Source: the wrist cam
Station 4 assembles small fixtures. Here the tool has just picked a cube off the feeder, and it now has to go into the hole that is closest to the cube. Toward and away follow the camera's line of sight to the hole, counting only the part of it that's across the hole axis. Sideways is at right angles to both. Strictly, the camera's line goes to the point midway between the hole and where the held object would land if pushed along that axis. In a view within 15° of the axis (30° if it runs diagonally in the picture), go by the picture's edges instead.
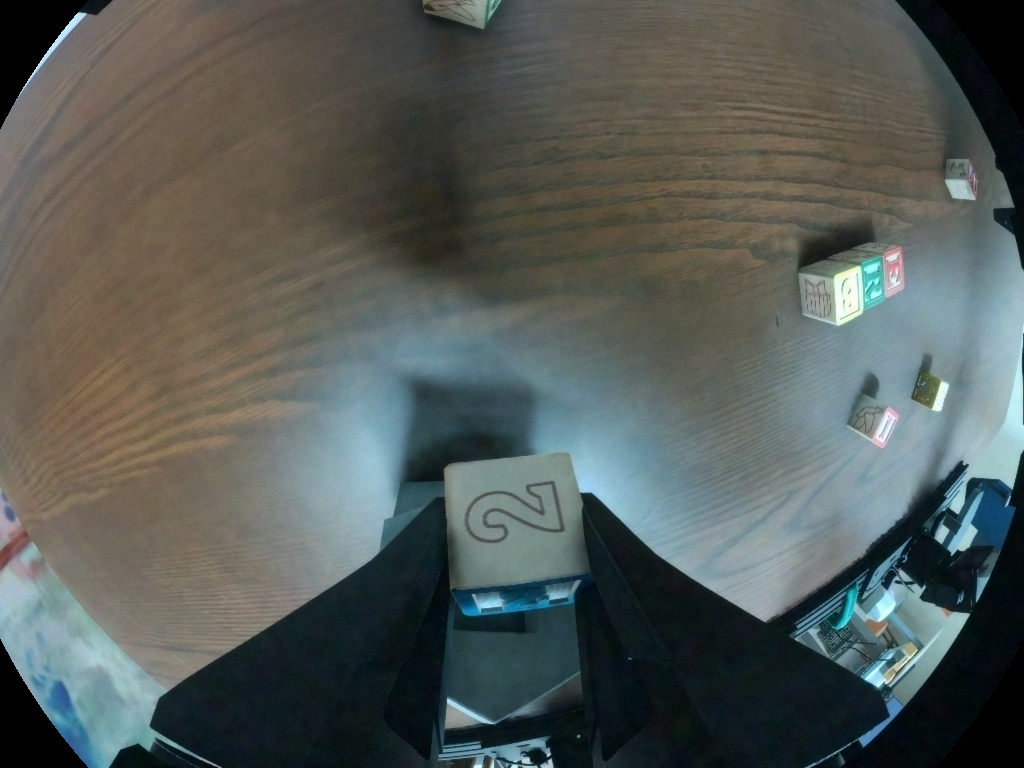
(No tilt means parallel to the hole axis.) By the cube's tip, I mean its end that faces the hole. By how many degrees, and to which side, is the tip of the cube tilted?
9° to the right
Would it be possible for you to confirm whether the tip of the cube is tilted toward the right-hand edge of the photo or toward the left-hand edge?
It is tilted toward the right-hand edge.
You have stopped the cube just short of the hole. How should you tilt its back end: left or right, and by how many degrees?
Right, 9°
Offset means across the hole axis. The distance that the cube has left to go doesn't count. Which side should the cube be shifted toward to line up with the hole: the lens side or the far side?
the far side
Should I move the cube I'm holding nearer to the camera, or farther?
I should move it farther.
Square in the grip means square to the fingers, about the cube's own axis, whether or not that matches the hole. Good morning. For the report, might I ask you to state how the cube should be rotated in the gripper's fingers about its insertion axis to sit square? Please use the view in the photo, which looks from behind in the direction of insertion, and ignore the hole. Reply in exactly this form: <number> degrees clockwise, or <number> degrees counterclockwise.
6 degrees clockwise
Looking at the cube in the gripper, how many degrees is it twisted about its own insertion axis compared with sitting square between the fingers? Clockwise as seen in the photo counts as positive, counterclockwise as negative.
-6°
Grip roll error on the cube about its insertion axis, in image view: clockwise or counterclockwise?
counterclockwise
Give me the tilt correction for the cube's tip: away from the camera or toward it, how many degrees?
Toward the camera, 10°
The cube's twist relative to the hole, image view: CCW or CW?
CCW
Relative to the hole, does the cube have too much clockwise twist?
No.
